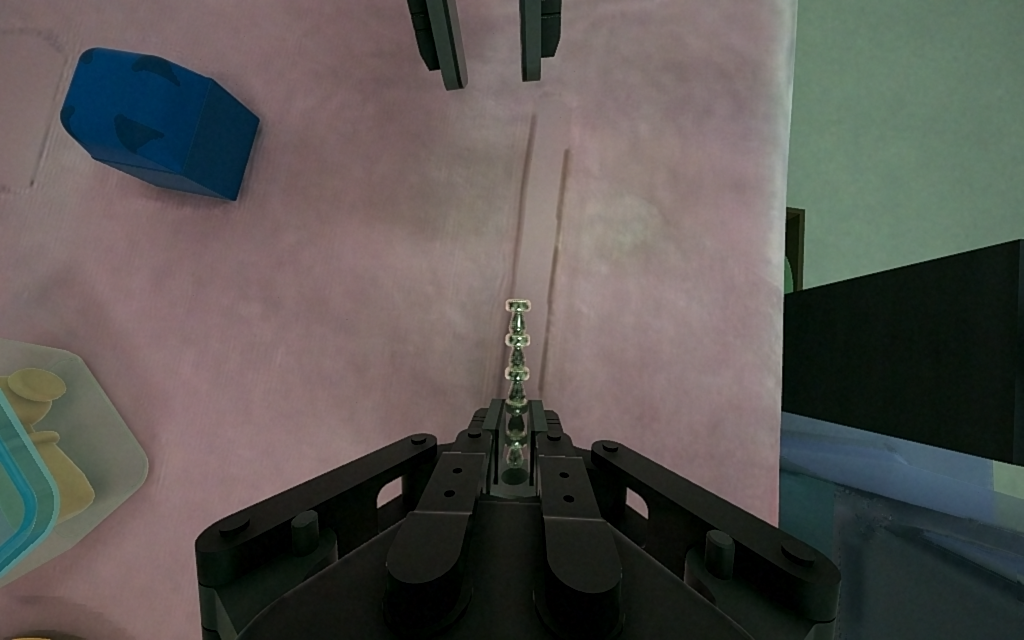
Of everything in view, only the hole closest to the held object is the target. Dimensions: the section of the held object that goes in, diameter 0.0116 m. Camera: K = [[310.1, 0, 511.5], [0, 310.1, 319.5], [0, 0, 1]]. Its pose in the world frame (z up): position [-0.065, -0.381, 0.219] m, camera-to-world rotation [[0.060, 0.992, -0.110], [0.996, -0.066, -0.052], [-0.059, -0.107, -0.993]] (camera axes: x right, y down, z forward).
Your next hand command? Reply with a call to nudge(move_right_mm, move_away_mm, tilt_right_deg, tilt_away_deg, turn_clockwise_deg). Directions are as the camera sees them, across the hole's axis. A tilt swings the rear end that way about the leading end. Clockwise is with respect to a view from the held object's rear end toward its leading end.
nudge(-0.5, -5.0, -5, -3, 0)

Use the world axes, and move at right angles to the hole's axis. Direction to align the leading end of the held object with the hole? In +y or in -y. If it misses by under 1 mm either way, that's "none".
none

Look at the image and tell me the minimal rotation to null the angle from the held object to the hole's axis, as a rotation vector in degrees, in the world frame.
[1, 3, 5]

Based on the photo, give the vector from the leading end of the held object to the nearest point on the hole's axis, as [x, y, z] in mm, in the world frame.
[1.3, -0.1, 4.9]

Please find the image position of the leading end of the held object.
(514, 465)

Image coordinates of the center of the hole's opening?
(514, 476)

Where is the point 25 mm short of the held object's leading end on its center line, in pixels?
(515, 416)

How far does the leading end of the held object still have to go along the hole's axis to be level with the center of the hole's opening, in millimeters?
2 mm

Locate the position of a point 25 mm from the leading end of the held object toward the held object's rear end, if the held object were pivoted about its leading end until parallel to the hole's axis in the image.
(511, 417)

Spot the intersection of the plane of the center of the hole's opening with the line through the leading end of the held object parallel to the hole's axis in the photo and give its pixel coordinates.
(515, 469)

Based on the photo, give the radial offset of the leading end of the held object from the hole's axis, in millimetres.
5

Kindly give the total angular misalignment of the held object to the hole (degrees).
6.0
